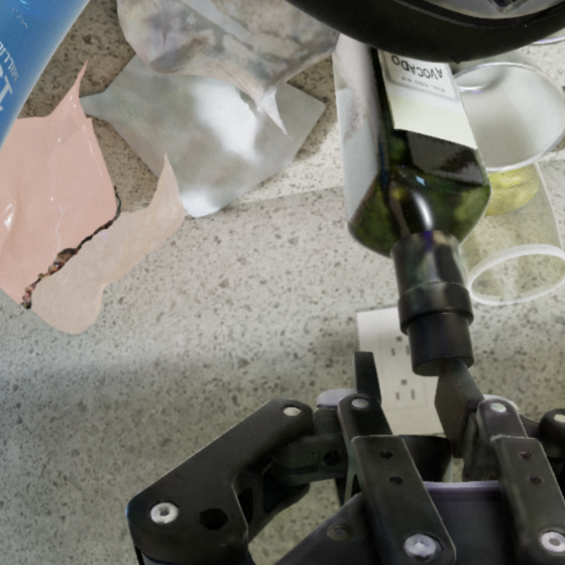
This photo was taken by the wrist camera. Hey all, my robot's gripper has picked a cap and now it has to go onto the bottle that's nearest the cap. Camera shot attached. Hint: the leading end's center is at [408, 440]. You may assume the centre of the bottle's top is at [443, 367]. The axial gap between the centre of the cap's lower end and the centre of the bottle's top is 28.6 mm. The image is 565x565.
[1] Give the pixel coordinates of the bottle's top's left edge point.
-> [411, 371]

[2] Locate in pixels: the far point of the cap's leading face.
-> [410, 446]

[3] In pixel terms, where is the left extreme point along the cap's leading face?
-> [365, 440]

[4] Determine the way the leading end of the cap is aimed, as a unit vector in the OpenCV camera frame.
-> [0.06, -0.91, 0.40]

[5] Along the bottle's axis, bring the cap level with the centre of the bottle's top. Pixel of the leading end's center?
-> [400, 361]

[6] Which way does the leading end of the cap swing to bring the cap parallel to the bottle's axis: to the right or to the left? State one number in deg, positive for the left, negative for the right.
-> +7

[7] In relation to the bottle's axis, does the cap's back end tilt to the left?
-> Yes

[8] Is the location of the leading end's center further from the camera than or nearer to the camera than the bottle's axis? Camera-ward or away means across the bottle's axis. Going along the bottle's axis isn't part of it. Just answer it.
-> Nearer

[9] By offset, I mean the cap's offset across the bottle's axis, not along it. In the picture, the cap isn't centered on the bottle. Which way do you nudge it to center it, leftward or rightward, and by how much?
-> Rightward, 16 mm

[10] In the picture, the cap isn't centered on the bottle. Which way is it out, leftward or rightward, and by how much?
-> Leftward, 16 mm
